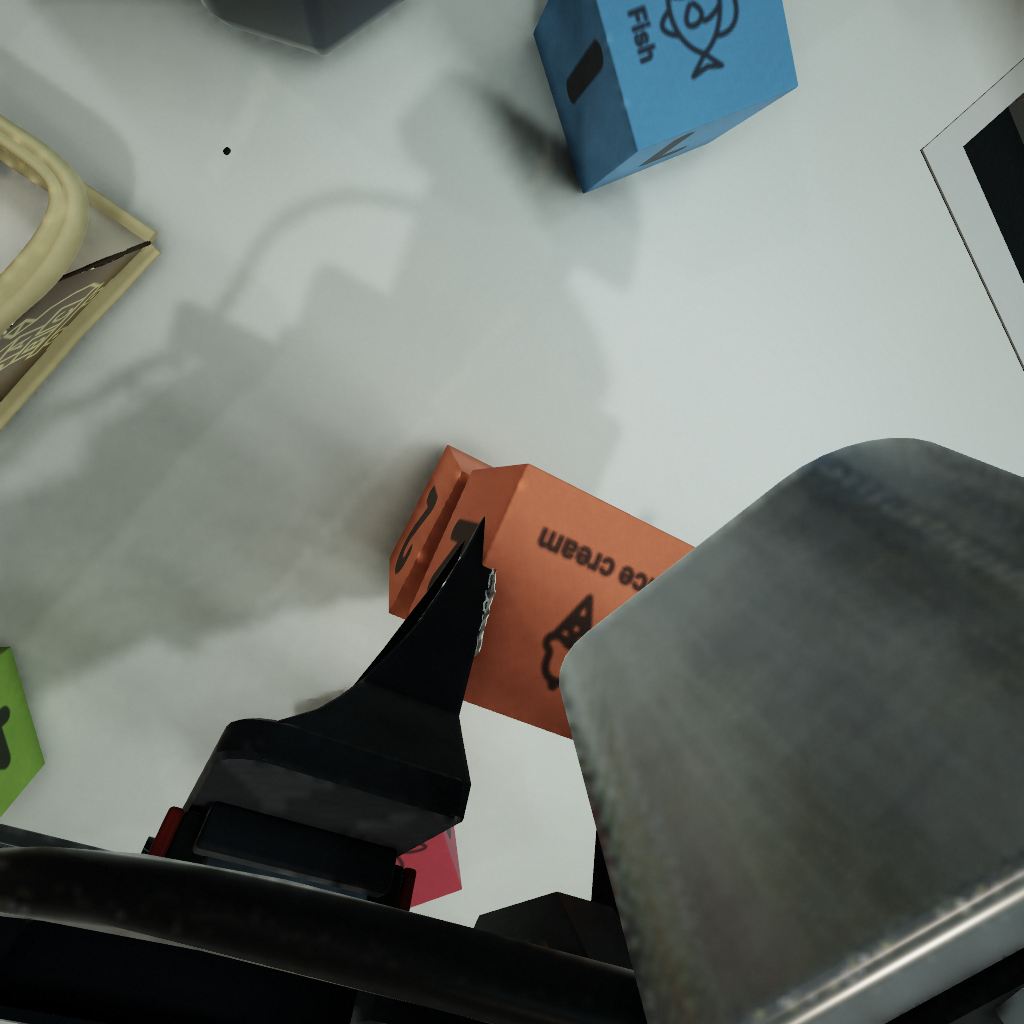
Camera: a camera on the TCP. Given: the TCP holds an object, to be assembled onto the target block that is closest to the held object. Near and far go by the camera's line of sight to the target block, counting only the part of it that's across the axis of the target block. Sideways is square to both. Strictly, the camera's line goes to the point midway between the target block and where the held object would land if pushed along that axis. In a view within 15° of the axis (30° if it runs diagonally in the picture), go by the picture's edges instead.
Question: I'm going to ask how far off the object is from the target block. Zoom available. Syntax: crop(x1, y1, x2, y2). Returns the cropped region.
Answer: crop(360, 410, 740, 790)
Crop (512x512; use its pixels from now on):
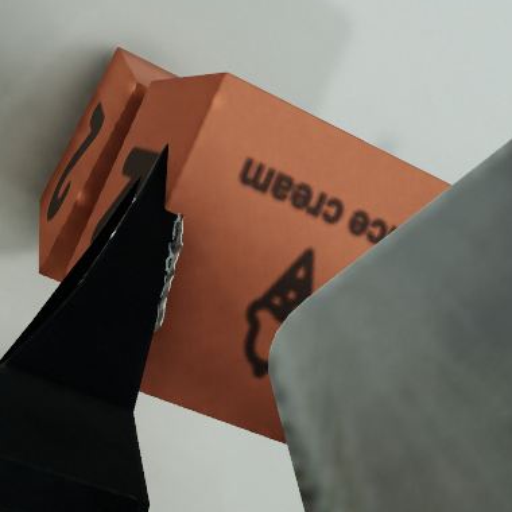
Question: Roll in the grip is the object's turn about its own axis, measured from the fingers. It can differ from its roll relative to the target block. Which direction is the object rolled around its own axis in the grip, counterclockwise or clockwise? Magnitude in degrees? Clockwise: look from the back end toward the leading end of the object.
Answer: 0 degrees
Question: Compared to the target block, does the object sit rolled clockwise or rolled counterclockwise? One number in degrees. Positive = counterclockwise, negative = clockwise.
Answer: 0
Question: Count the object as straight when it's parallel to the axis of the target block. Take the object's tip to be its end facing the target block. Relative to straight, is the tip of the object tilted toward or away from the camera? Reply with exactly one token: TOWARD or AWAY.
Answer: AWAY
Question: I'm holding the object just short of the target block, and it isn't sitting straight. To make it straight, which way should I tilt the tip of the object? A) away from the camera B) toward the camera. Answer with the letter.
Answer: B
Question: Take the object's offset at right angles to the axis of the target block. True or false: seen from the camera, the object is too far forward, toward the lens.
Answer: True
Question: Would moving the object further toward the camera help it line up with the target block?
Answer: No
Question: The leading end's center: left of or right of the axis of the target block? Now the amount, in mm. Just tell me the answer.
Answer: Right, 4 mm
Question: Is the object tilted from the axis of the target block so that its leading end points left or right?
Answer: Left
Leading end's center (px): (206, 231)
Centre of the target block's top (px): (183, 222)
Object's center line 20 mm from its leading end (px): (236, 247)
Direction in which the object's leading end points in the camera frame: [-0.29, -0.04, 0.96]
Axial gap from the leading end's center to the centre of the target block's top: 12 mm
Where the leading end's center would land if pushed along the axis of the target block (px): (196, 212)
